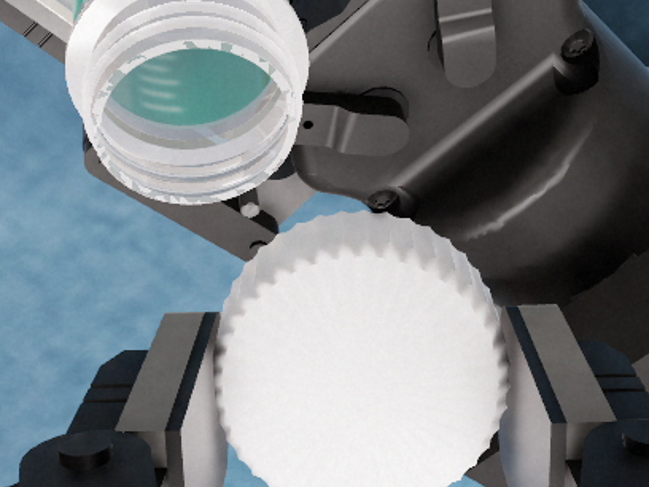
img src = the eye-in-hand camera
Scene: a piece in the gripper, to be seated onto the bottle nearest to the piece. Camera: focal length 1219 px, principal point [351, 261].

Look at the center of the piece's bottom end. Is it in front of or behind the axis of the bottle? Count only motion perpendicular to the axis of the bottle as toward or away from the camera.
Behind
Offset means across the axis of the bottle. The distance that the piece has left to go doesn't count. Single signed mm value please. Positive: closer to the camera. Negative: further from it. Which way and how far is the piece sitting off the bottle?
-10.1
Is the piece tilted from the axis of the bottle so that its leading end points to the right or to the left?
Right
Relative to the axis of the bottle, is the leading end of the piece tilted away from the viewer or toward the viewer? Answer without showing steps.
Away
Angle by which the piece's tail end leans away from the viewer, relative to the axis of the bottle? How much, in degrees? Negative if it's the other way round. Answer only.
-26
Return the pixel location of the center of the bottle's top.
[196, 126]
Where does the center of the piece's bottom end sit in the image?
[358, 342]
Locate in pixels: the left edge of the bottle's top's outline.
[92, 143]
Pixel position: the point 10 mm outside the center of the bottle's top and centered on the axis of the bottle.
[201, 169]
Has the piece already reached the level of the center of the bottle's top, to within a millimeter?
No
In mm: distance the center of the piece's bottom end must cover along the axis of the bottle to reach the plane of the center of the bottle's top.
38.1 mm
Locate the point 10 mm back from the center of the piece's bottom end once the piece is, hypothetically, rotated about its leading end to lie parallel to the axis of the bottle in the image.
[372, 401]
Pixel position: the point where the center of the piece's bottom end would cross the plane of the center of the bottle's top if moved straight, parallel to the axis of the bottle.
[317, 159]
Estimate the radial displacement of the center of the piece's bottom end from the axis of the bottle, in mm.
19.8 mm
